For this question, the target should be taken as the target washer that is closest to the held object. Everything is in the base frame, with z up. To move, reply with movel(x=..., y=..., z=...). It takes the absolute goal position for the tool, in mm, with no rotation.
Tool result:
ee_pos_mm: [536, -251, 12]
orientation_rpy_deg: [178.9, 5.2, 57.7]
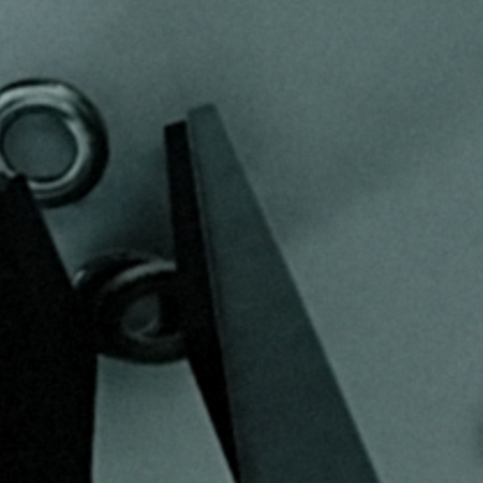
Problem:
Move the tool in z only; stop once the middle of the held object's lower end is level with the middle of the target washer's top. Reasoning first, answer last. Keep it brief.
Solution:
Now at [536, -251, 12]
Move by [0, 0, -9]
x: 536 + 0 = 536
y: -251 + 0 = -251
z: 12 - 9 = 3
Answer: movel(x=536, y=-251, z=3)
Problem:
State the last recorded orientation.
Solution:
[178.9, 5.2, 57.7]
